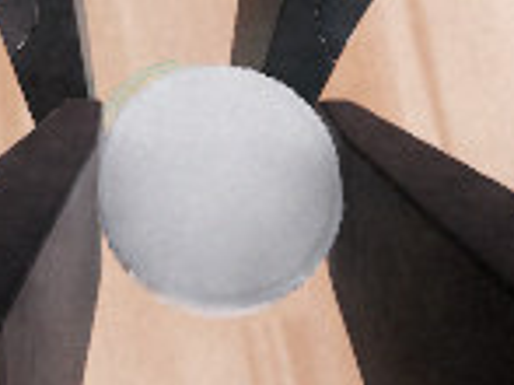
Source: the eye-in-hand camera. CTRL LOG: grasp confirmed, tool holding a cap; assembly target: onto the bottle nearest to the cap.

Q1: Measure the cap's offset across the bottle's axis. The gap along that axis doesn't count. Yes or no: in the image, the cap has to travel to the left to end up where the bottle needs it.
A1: Yes
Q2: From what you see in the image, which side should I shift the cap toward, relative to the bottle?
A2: The left
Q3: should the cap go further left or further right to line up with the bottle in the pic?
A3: further left
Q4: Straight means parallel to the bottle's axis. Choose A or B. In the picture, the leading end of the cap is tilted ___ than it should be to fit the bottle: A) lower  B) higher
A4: A
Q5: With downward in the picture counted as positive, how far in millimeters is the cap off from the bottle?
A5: +4 mm
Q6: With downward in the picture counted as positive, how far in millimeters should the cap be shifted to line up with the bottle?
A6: -4 mm
